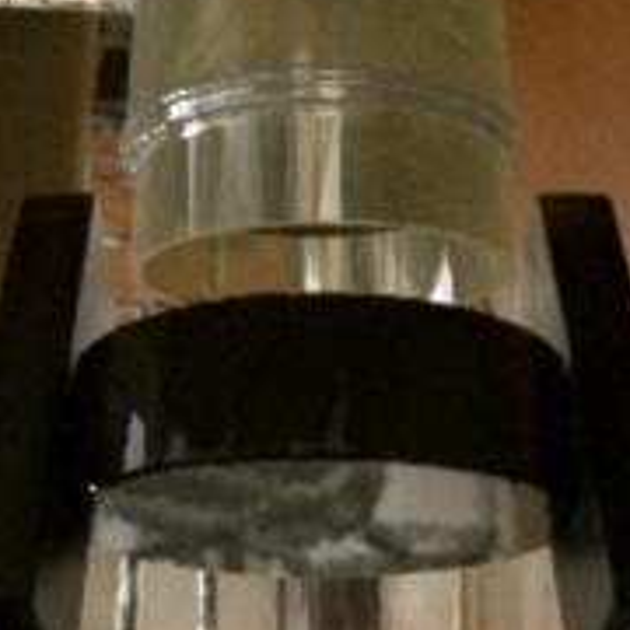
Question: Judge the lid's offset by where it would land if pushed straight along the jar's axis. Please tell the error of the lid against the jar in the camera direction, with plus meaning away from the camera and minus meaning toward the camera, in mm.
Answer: -9.7 mm

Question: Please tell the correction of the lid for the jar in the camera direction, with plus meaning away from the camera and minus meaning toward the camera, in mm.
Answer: +9.7 mm

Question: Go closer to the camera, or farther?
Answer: Farther.

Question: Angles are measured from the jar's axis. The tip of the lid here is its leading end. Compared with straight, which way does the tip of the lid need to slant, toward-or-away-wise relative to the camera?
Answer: Toward the camera

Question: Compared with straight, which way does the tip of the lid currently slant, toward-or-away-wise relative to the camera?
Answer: Away from the camera

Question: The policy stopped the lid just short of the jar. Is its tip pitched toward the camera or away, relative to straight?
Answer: Its tip is pitched away from the camera.
